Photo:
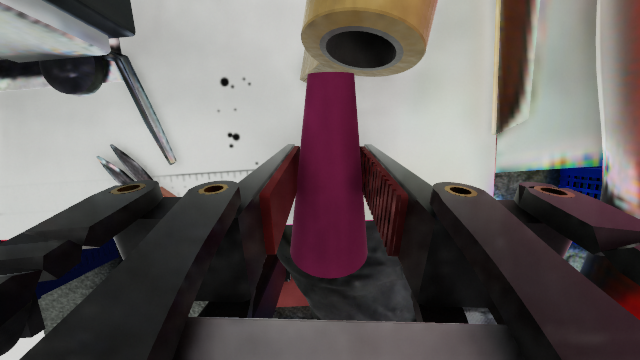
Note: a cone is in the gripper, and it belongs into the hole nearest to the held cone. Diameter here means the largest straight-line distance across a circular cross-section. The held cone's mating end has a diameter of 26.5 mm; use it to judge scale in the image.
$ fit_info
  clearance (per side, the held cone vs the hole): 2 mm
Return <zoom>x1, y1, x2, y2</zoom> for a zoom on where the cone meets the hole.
<zoom>170, 0, 480, 310</zoom>
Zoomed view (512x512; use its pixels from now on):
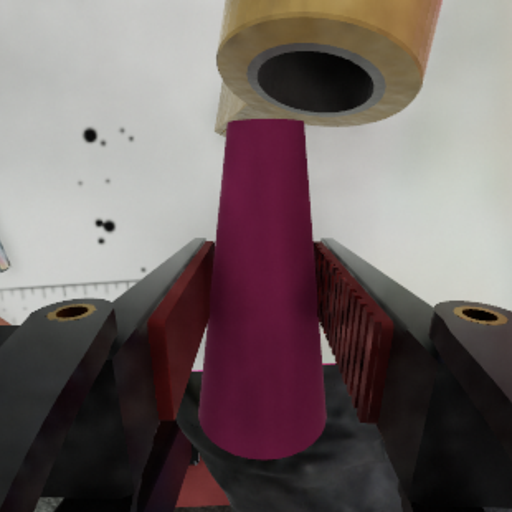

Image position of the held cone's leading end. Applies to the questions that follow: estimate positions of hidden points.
(265, 122)

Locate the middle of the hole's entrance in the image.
(313, 86)

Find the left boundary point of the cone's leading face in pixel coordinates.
(226, 123)

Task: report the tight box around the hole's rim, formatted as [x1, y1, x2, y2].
[257, 51, 374, 112]

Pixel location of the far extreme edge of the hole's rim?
(306, 111)

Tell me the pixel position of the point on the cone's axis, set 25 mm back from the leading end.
(264, 213)

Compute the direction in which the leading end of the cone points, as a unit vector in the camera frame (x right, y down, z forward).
[-0.01, -0.92, -0.39]

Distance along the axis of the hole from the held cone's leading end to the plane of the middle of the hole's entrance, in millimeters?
9.5 mm

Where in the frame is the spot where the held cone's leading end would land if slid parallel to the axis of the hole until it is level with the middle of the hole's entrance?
(271, 86)

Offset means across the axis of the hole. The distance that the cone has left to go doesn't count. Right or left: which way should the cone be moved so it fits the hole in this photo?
right

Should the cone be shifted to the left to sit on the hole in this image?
No

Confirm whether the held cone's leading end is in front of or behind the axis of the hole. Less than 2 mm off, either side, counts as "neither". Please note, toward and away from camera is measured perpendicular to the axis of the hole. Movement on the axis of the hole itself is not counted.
behind

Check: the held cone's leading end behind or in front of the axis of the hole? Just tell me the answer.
behind

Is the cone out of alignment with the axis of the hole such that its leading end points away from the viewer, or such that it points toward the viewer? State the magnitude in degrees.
16° toward

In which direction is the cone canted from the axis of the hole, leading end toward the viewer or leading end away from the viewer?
toward
